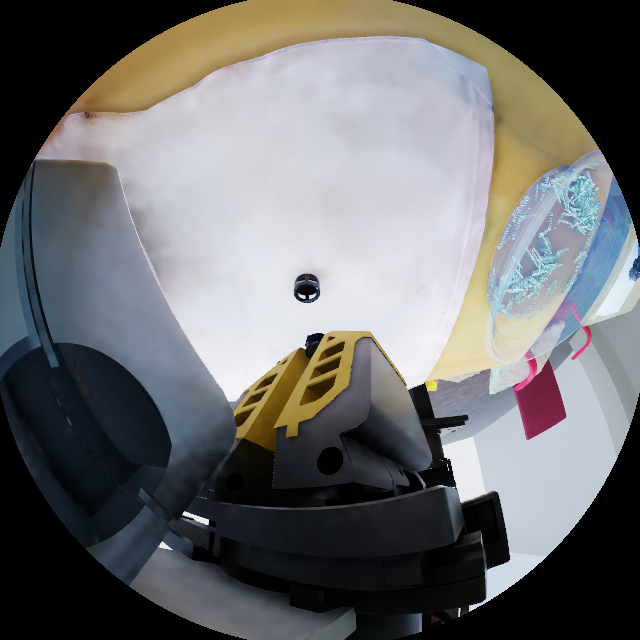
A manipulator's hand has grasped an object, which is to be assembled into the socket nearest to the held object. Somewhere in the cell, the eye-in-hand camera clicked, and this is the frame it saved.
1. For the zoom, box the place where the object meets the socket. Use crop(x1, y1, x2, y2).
crop(260, 260, 370, 370)
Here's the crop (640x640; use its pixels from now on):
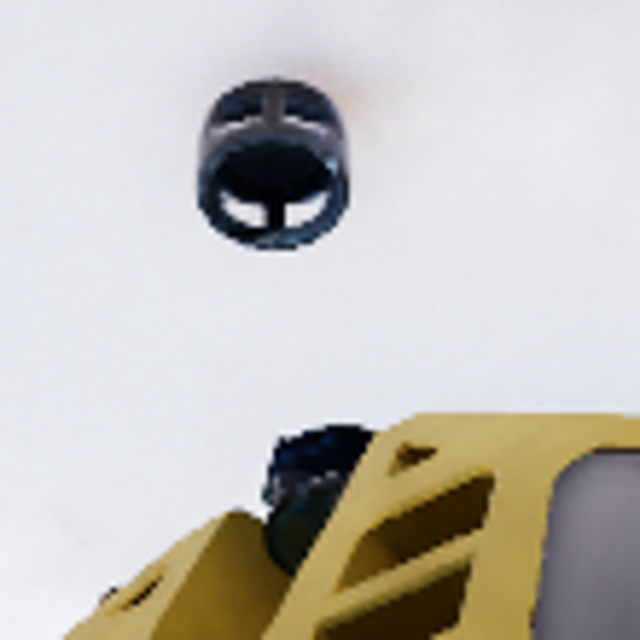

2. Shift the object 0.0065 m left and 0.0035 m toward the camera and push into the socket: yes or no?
No. Swing the object's tail end 7° away from the camera, pivoting on its leading end. Then make that move, and slide it straight in.

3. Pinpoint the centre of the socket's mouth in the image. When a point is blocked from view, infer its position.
(273, 195)

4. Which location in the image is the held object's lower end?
(342, 478)

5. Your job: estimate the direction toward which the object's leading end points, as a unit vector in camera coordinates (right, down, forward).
[0.00, -0.63, 0.78]

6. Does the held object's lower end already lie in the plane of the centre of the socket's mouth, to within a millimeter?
no

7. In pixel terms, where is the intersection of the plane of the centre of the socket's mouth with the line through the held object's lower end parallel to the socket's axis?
(335, 221)
